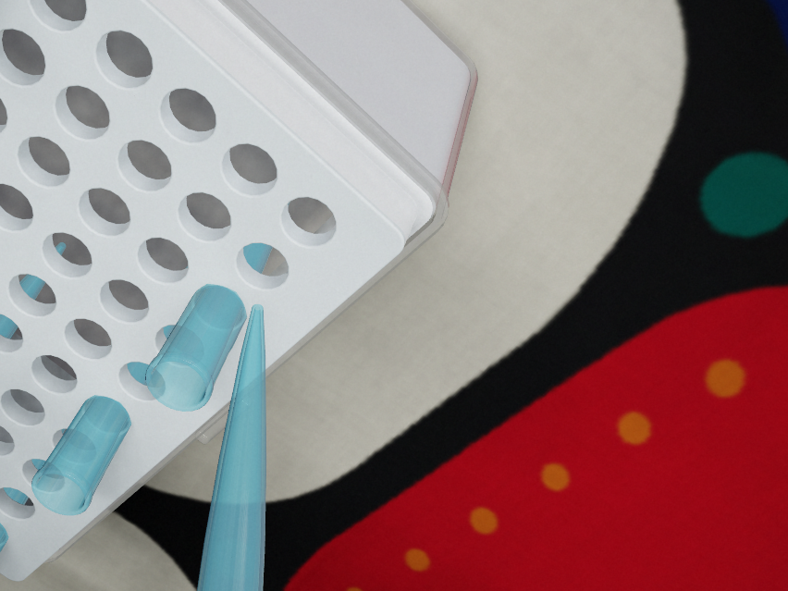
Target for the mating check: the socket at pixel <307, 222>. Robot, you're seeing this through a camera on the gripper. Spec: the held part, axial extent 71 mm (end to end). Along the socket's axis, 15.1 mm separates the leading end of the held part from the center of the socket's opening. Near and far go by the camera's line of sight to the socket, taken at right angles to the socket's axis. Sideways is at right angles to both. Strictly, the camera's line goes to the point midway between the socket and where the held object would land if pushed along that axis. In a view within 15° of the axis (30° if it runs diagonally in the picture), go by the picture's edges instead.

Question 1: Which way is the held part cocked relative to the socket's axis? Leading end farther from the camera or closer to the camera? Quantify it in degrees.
closer, 4°
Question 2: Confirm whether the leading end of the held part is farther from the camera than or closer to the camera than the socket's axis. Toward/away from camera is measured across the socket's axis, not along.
farther
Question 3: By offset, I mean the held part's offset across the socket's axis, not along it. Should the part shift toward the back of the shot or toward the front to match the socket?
Toward the front
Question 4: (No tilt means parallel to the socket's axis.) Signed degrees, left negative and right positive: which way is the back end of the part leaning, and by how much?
+14°
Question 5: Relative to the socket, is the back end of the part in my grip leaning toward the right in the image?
Yes
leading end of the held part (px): (257, 308)
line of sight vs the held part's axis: 43°
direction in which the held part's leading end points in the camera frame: [0.01, -0.74, 0.67]
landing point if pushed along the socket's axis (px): (286, 249)
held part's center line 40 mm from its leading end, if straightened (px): (154, 518)
